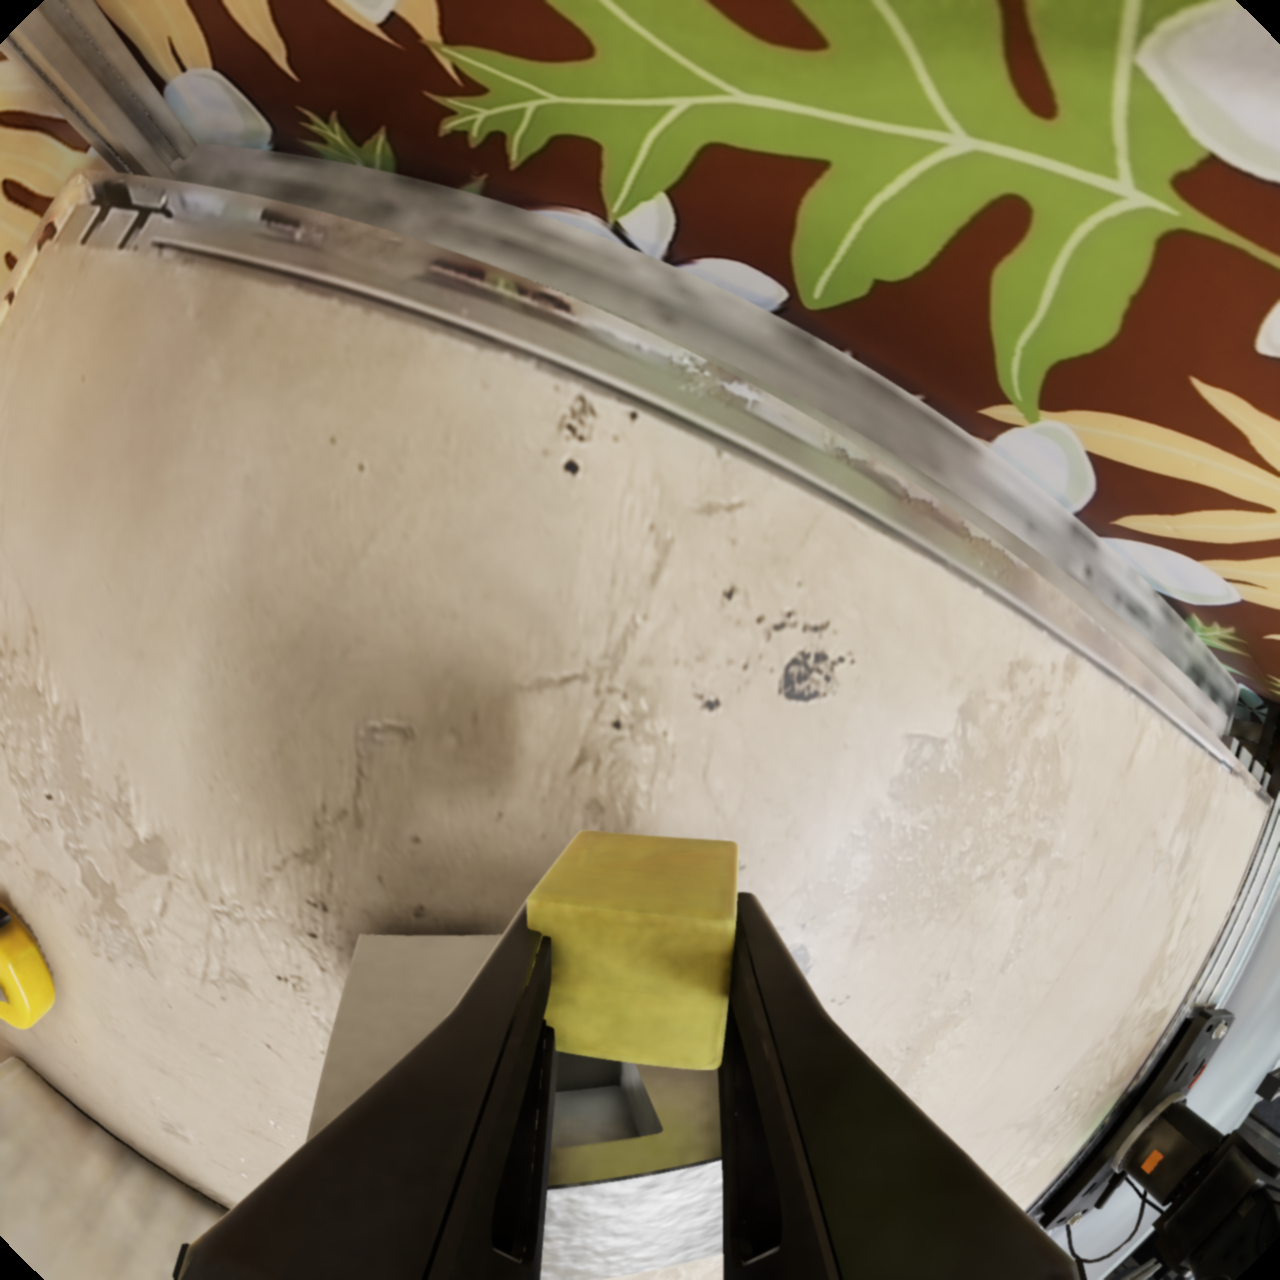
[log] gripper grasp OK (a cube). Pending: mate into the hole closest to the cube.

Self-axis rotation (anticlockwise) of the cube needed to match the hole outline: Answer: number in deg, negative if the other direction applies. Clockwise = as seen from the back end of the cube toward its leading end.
25

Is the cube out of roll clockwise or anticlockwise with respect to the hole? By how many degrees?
25° clockwise

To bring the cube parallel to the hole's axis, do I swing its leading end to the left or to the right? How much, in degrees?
1° left

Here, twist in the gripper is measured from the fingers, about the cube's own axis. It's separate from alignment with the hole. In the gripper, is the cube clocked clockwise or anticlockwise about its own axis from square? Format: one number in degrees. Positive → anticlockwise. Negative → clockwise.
-10

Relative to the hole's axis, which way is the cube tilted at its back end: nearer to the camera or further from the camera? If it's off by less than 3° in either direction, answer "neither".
neither

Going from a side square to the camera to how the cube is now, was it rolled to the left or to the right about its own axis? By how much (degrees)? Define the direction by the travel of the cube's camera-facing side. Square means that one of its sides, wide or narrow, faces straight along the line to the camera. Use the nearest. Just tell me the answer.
9° left

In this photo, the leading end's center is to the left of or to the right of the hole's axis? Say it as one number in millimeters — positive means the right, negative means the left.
15

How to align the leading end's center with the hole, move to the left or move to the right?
left

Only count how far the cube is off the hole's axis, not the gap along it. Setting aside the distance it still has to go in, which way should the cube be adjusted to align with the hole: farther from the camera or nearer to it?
Nearer

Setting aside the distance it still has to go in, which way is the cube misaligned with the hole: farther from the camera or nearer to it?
Farther

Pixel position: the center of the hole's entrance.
(561, 1087)

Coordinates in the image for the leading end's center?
(641, 1011)

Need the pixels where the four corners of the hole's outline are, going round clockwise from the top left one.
(476, 1042), (622, 1031), (664, 1132), (485, 1152)

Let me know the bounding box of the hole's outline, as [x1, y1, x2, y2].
[476, 1031, 664, 1152]

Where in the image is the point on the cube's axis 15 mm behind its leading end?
(643, 944)

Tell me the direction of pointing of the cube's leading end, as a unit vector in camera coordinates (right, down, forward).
[-0.02, 1.00, 0.06]

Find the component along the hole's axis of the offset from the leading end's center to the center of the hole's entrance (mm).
20

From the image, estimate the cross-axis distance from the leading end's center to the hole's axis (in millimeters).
15
